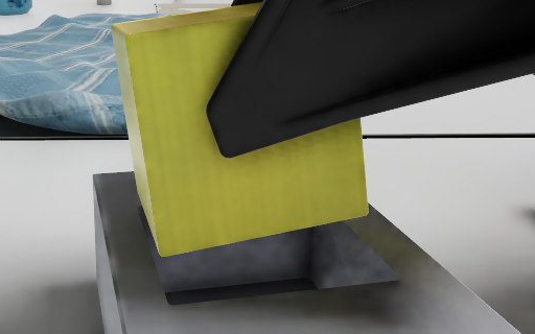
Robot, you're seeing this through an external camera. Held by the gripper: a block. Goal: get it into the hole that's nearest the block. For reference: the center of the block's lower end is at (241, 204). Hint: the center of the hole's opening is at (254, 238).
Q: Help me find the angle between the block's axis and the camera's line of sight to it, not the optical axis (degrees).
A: 70.5°

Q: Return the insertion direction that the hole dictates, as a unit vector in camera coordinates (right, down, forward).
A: [-0.01, 0.96, 0.28]

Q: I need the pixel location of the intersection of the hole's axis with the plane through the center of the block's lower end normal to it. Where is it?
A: (255, 207)

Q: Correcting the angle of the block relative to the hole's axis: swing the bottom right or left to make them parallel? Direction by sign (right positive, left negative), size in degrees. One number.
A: -8.3

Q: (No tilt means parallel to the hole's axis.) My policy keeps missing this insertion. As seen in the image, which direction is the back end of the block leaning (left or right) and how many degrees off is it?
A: Left, 8.3 degrees

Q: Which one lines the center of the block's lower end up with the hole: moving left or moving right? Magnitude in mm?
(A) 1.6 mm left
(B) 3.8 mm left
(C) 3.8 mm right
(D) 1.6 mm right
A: C

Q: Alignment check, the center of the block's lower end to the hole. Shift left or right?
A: Right

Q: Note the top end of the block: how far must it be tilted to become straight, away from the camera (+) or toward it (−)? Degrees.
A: -3.1°

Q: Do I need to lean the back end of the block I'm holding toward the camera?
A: Yes.

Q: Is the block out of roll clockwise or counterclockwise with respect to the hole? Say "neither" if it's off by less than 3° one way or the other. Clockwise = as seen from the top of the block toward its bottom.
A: neither

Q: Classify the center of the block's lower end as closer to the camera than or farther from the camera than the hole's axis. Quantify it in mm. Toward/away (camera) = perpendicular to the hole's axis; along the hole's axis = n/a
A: Farther, 2.0 mm

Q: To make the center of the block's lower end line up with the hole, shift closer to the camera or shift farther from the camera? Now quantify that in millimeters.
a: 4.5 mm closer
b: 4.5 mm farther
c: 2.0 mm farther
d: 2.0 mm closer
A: d
